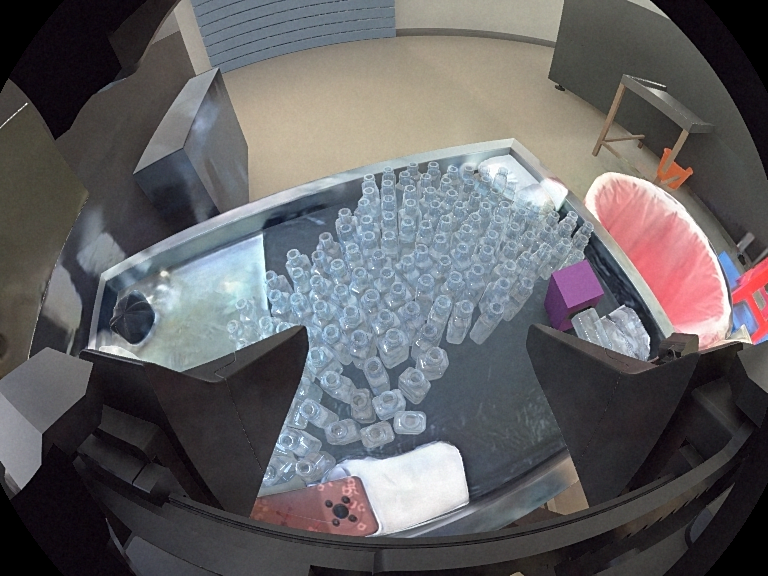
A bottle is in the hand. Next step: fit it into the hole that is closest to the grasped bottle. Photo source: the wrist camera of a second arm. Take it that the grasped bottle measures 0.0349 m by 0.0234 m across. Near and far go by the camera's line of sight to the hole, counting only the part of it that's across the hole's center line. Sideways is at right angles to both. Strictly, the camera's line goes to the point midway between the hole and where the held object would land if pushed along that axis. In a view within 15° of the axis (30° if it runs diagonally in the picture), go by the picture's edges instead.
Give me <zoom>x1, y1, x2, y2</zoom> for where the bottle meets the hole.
<zoom>510, 270, 610, 370</zoom>
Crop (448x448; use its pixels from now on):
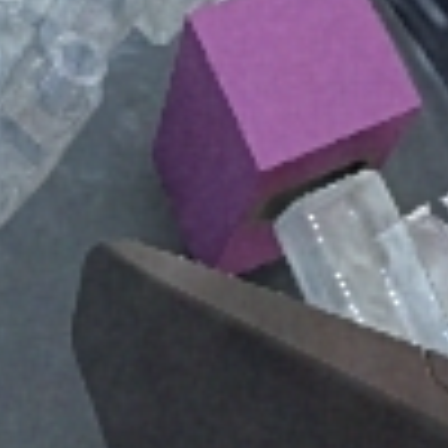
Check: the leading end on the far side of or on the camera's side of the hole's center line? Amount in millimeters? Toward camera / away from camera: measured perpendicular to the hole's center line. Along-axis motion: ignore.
Hard to tell from this view: somewhere between 14.0 mm to the camera's side and 10.0 mm to the far side. A closer look or another angle would help.
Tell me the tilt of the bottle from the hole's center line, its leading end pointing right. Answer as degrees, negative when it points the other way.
-3
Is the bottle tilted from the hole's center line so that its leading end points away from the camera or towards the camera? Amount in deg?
3° towards
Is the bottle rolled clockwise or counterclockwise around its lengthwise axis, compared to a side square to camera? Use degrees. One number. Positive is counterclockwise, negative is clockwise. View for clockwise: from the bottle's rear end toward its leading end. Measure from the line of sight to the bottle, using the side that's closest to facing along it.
-34
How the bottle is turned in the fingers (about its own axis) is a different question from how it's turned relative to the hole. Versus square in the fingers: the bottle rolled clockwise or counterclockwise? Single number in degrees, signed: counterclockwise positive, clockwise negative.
+14
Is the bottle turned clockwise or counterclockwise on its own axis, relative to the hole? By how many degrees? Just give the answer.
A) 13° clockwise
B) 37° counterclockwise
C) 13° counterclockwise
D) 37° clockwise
A
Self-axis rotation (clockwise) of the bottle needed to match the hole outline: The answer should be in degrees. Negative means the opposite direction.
-13
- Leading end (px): (323, 195)
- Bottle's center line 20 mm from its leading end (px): (352, 255)
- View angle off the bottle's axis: 80°
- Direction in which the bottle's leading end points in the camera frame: [-0.23, -0.84, 0.50]
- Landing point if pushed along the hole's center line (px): (319, 186)
